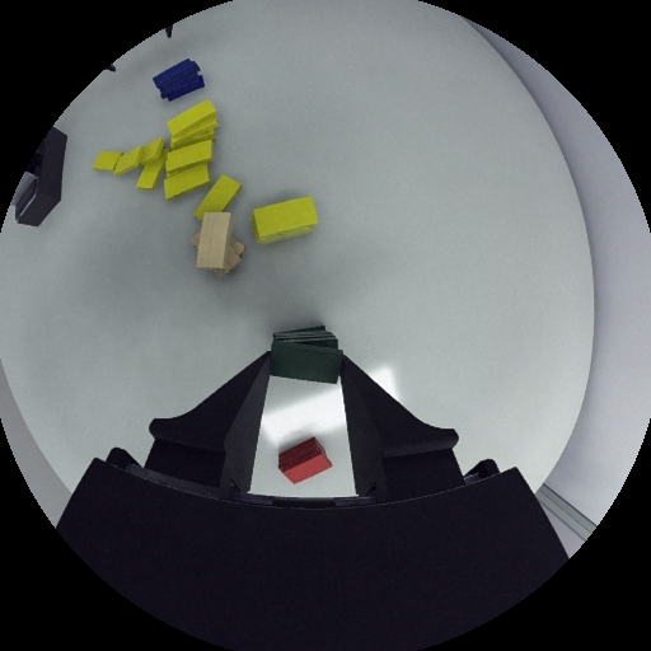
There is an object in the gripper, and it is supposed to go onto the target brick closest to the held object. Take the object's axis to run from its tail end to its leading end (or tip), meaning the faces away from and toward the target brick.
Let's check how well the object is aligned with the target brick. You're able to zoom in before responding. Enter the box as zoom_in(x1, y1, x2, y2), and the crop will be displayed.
zoom_in(240, 310, 370, 440)
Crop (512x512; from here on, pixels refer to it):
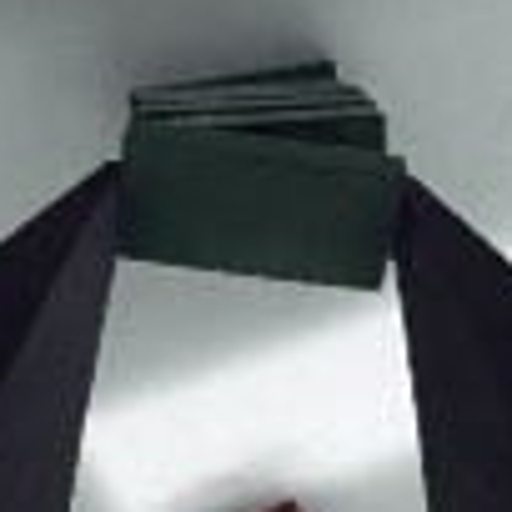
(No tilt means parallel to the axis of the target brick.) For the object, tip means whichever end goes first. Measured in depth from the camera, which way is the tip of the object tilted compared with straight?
Toward the camera
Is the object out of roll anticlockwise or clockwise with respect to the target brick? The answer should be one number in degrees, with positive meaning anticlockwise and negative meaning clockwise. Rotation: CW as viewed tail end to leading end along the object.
-11
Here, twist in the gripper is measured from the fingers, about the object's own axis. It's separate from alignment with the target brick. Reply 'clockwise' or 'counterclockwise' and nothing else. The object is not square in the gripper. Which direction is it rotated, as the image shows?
clockwise
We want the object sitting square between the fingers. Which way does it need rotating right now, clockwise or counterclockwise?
It needs rotating counterclockwise, by 6°.
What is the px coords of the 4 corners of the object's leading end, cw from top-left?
(129, 115), (404, 154), (376, 268), (118, 234)
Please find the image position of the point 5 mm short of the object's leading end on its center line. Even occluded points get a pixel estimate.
(257, 213)
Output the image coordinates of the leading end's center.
(257, 196)
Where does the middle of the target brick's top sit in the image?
(256, 186)
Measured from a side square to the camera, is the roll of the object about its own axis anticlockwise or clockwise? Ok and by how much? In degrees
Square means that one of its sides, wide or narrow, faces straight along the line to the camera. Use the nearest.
clockwise, 7 deg
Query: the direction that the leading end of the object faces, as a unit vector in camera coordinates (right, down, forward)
[-0.06, -0.36, 0.93]
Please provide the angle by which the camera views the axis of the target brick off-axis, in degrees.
18 deg
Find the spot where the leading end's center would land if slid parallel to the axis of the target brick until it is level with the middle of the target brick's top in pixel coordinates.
(254, 183)
